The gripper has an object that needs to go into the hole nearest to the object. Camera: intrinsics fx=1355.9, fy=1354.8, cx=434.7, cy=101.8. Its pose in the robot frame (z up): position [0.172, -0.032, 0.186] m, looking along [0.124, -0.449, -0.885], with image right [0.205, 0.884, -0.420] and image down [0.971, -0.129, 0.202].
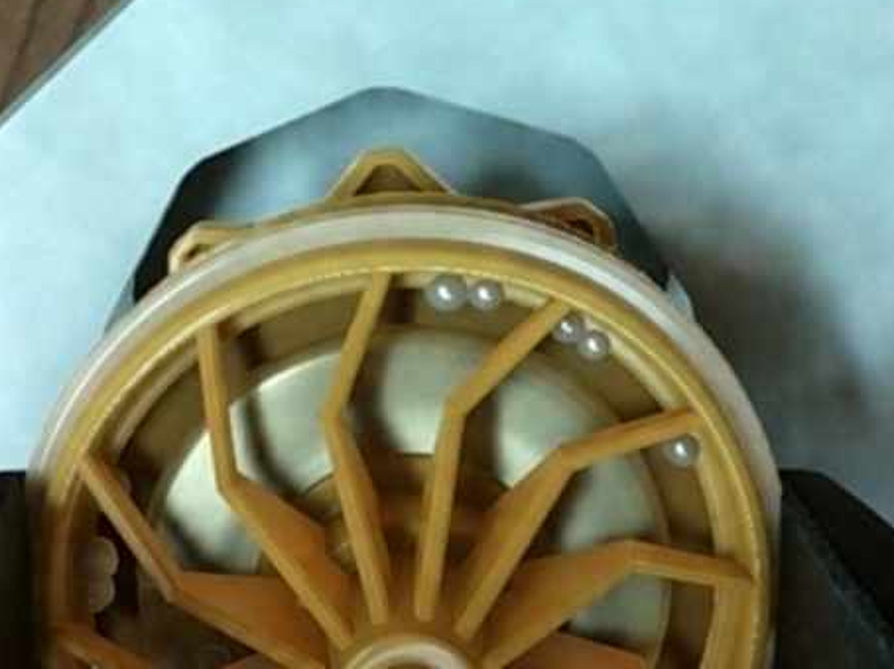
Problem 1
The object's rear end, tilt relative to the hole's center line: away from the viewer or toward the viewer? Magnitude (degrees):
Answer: Toward, 4.8 degrees
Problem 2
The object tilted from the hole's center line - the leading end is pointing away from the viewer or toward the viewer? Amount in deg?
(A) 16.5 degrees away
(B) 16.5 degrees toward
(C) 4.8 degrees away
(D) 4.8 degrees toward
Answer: C
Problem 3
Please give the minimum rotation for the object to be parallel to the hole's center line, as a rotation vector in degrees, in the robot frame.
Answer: [1, 4, -2]
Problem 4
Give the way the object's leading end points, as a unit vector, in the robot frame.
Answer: [-0.03, -0.44, -0.90]
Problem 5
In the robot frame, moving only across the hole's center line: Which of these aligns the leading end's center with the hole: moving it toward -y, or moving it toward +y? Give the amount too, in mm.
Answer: +y, 0.4 mm
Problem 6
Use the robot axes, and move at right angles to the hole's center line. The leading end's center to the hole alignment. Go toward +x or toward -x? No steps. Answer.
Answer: -x
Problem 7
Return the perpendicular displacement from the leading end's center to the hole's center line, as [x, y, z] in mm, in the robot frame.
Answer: [-3.2, 0.4, 0.2]
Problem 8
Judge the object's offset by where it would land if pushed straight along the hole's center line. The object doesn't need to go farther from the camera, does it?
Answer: No, it doesn't.
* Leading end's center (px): (403, 448)
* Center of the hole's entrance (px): (400, 375)
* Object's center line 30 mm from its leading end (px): (400, 649)
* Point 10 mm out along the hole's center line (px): (397, 429)
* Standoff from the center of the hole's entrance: 7.2 mm
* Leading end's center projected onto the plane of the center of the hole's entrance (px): (405, 408)
